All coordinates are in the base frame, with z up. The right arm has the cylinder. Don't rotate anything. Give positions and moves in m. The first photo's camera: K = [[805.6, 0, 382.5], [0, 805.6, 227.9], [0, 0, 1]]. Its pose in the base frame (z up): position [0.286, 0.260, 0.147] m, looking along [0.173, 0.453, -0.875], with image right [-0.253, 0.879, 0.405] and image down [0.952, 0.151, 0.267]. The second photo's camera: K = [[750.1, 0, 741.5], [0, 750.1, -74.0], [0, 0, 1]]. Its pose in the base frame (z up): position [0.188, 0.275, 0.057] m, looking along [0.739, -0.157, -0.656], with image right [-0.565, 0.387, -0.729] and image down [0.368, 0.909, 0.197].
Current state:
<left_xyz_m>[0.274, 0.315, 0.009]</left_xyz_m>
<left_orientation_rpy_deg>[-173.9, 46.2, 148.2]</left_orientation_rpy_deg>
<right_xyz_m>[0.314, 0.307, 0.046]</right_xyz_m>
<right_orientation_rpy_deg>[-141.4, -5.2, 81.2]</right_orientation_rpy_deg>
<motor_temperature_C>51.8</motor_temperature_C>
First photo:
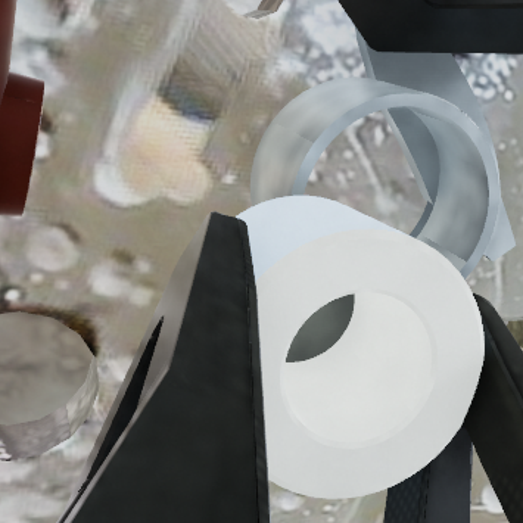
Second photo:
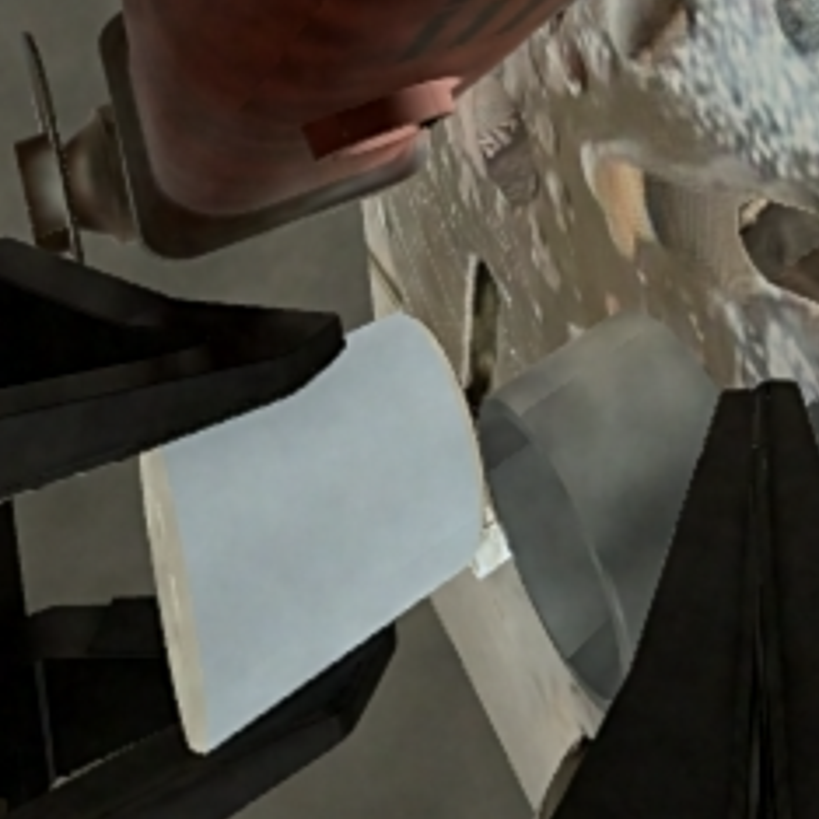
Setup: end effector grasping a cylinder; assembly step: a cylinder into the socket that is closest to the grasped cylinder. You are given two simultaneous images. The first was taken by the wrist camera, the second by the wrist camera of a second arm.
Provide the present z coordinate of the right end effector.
0.046 m
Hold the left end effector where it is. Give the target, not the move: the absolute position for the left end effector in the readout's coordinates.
[0.274, 0.315, 0.009]
